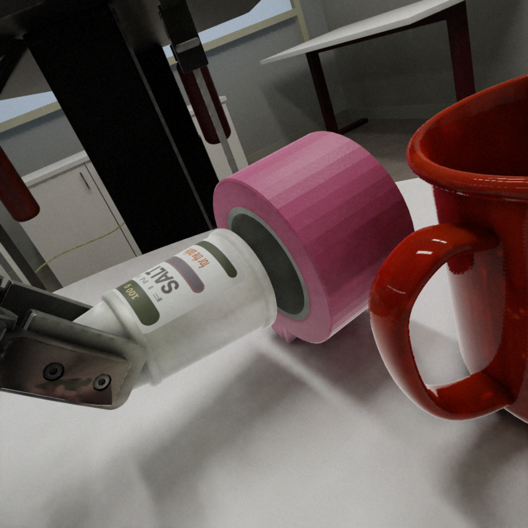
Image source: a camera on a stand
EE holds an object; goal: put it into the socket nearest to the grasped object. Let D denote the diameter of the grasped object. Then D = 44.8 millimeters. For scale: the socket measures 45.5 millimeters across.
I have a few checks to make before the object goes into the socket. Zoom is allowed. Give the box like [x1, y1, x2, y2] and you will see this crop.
[90, 130, 410, 450]
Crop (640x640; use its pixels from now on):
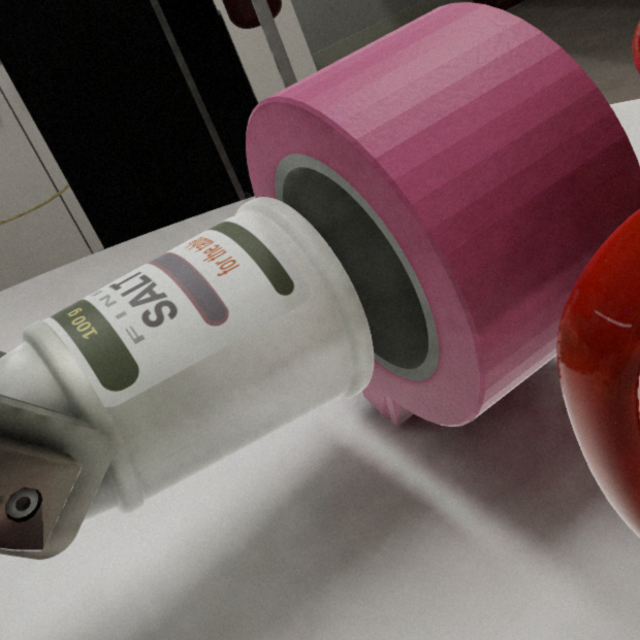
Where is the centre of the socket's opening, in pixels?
(351, 270)
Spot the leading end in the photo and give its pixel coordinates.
(308, 294)
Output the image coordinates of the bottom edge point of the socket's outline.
(414, 368)
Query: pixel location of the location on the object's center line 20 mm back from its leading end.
(225, 341)
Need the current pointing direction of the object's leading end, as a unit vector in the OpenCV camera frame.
[0.79, -0.45, 0.42]
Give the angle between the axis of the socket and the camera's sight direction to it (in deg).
69
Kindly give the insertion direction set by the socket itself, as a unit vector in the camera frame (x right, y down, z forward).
[0.79, -0.51, 0.35]
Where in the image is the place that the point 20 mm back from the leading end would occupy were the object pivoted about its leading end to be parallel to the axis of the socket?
(226, 347)
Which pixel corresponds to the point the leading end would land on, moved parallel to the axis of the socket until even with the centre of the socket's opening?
(333, 278)
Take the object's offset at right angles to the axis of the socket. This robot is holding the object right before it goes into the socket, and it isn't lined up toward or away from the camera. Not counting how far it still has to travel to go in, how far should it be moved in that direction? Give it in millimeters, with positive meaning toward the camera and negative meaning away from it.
+10.8 mm
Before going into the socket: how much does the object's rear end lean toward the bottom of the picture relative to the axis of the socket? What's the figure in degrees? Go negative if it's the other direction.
-3
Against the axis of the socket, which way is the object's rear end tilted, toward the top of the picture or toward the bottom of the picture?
up
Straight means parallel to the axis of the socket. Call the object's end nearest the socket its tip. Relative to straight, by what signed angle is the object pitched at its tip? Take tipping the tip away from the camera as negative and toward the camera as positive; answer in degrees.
-4°
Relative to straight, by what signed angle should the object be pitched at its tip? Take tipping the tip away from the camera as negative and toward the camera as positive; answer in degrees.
+4°
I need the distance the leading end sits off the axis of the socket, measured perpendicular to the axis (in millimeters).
10.8
